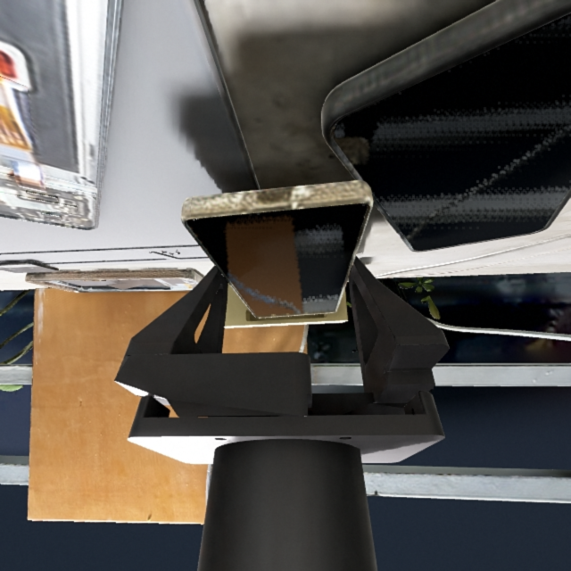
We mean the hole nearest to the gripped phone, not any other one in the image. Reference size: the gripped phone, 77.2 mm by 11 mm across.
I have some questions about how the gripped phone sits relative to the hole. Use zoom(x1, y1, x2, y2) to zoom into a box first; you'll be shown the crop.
zoom(190, 210, 460, 480)
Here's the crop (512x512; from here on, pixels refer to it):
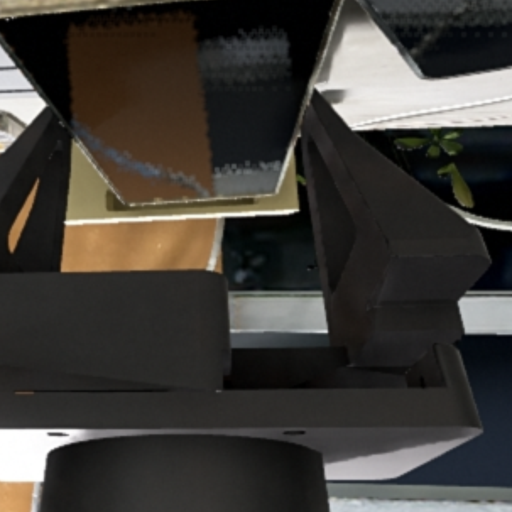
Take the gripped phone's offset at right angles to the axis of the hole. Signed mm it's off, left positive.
-9.2 mm
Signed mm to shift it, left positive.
9.2 mm
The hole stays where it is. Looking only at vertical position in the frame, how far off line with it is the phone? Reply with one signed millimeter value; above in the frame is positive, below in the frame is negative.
+1.8 mm
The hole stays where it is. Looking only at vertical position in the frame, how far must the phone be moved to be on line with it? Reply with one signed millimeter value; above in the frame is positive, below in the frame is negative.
-1.8 mm
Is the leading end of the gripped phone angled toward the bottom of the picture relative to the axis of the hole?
yes
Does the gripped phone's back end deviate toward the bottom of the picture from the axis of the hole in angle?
no
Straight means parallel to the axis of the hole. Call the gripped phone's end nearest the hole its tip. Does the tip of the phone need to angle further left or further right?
Further left
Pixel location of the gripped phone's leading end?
[199, 191]
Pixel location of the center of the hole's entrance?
[182, 196]
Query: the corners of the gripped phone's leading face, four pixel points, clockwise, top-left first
[127, 186], [272, 175], [275, 196], [127, 206]
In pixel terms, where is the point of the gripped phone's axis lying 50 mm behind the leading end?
[193, 159]
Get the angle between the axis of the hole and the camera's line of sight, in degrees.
5°
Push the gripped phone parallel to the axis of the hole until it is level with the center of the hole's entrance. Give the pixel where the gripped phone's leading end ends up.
[199, 192]
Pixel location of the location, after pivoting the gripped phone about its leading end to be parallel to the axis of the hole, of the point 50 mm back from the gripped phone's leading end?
[200, 180]
